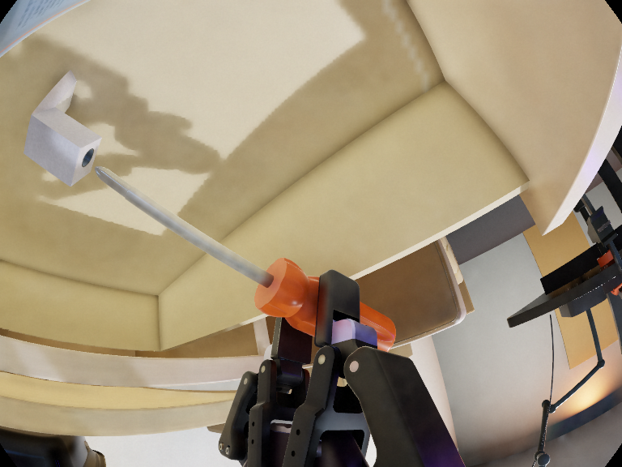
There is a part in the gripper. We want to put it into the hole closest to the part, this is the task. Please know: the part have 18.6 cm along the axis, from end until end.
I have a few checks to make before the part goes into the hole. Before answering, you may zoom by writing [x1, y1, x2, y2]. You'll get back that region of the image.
[40, 110, 160, 230]
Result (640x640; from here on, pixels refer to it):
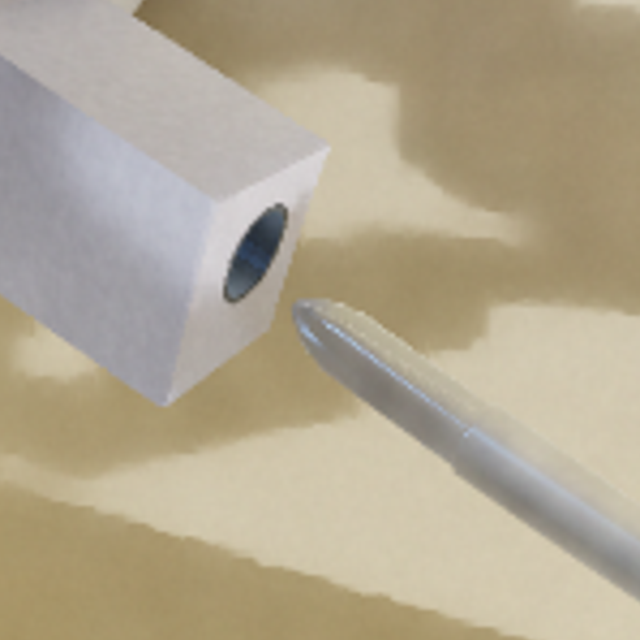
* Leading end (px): (295, 305)
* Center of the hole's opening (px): (255, 253)
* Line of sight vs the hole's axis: 67 degrees
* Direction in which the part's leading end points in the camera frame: [-0.76, -0.52, -0.39]
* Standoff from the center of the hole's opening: 9 mm
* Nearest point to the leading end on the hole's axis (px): (324, 298)
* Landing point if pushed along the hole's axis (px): (224, 259)

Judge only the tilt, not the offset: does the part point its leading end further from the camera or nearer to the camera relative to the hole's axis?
Further

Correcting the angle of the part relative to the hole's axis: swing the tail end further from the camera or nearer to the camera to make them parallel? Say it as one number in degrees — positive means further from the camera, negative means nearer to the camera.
4

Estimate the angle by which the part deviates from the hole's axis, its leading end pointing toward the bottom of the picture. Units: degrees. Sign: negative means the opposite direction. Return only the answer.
-4

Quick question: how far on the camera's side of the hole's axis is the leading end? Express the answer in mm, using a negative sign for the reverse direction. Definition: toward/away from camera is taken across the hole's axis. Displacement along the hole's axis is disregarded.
6

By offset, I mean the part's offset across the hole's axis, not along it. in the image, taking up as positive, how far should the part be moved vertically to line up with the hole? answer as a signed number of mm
+2 mm

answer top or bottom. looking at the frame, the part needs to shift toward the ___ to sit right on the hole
top

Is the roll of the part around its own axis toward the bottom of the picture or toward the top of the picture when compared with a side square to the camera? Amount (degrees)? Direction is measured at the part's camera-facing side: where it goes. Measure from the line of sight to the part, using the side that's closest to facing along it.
Hard to tell from this view: probably between 23 degrees down and 52 degrees down. A closer look or another angle would help.
